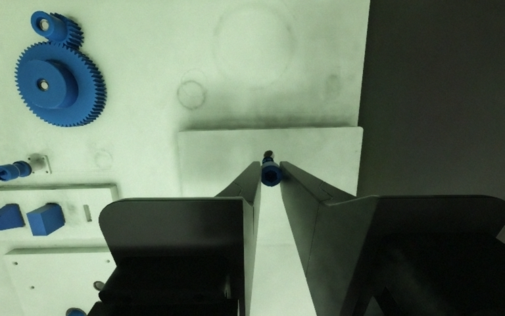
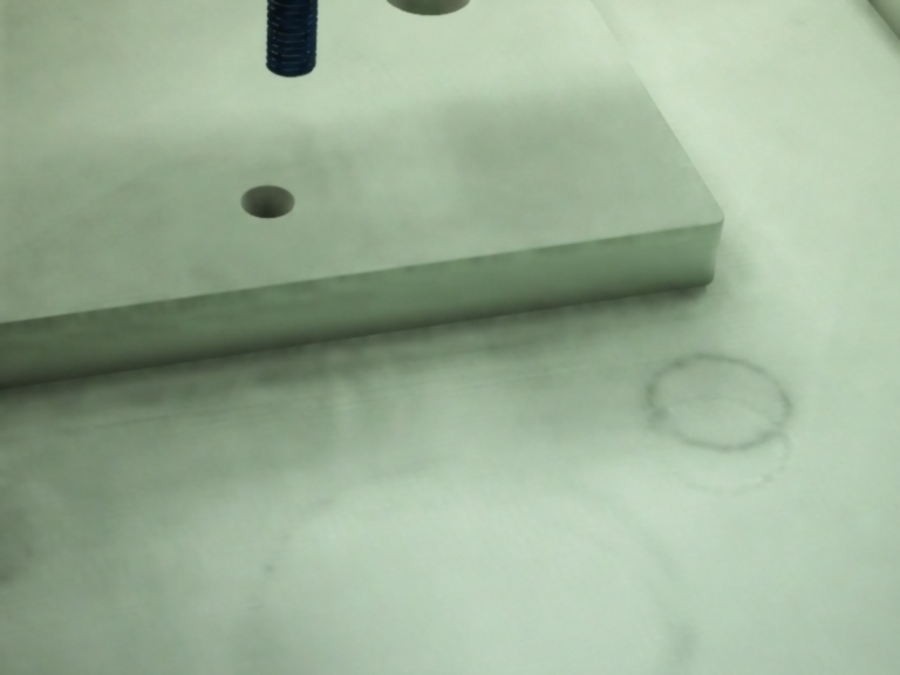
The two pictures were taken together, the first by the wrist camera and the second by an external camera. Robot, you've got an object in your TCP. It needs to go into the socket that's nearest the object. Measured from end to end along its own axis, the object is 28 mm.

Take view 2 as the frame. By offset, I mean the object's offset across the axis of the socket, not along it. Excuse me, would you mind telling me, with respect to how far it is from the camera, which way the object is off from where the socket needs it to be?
Too near the camera

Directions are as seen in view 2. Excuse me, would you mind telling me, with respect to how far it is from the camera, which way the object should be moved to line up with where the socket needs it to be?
Farther from the camera

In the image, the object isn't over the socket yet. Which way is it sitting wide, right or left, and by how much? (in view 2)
Right, 3.7 mm

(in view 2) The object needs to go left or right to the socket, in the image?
Left

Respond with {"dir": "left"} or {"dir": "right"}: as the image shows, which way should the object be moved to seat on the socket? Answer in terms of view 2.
{"dir": "left"}
